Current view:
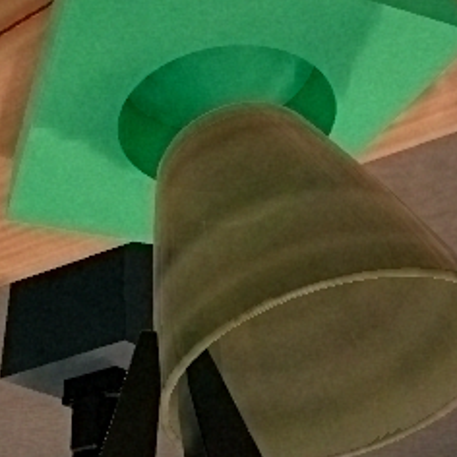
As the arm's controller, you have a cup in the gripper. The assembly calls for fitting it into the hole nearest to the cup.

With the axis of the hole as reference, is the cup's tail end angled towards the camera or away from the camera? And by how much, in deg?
12 deg towards
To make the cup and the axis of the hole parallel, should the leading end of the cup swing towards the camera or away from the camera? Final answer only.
towards
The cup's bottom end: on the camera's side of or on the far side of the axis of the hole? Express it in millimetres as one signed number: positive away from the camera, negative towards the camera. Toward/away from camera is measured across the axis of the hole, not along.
+11.0
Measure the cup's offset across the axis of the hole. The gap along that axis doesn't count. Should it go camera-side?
Yes.
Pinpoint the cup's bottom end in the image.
x=235, y=168
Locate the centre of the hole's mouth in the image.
x=224, y=129
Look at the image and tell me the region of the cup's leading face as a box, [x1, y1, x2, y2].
[156, 99, 313, 226]
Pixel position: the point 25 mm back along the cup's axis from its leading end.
x=257, y=219
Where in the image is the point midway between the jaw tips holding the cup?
x=163, y=340
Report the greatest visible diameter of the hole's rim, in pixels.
220
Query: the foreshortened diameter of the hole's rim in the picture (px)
144
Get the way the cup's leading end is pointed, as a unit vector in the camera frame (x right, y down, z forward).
[-0.13, -0.65, 0.75]
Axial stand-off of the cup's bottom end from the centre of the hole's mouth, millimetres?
8.1 mm
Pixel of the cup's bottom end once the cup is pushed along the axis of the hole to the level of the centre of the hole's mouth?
x=232, y=149
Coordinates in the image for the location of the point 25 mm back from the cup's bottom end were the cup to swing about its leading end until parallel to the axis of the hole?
x=244, y=232
